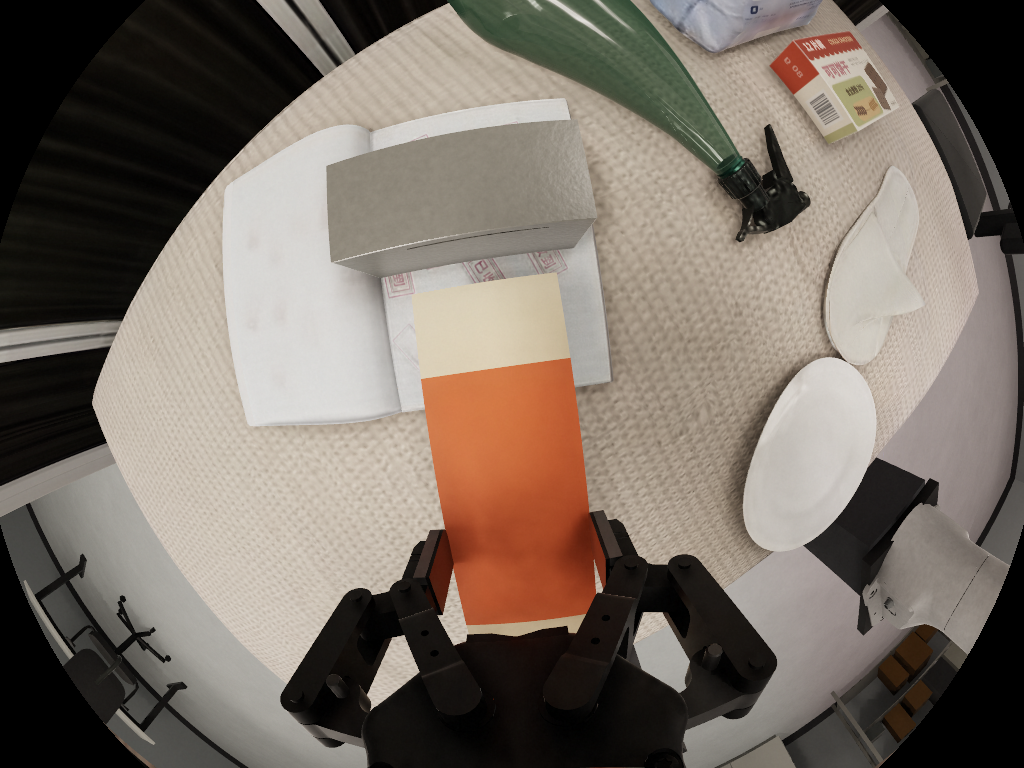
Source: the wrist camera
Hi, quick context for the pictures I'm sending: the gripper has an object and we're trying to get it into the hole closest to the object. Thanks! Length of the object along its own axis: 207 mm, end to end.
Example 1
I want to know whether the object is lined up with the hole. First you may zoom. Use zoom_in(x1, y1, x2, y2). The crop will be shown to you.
zoom_in(230, 160, 770, 700)
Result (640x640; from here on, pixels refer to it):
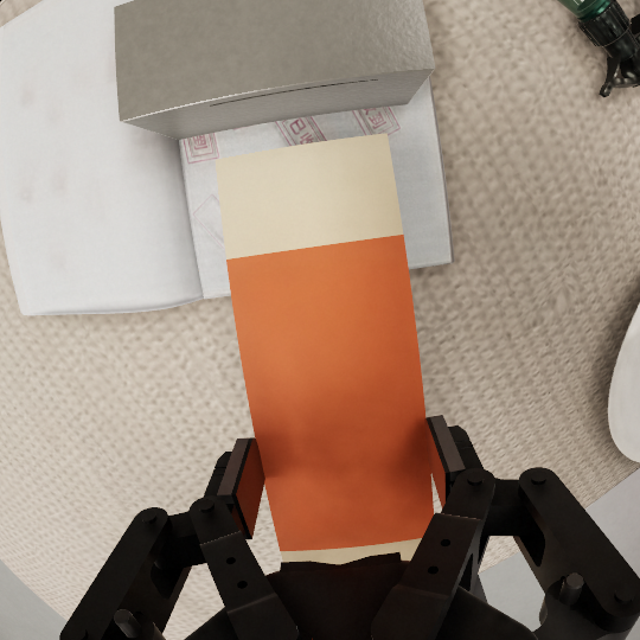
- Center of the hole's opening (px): (292, 90)
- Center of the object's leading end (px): (299, 145)
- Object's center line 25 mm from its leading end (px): (308, 208)
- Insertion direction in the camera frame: [-0.13, -0.98, -0.16]
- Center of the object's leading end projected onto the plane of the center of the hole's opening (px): (292, 87)
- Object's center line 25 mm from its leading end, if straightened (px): (308, 209)

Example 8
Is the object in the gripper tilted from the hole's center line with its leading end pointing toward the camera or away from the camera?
Away

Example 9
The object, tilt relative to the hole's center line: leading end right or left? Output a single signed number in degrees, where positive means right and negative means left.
0.3
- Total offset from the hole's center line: 5 mm
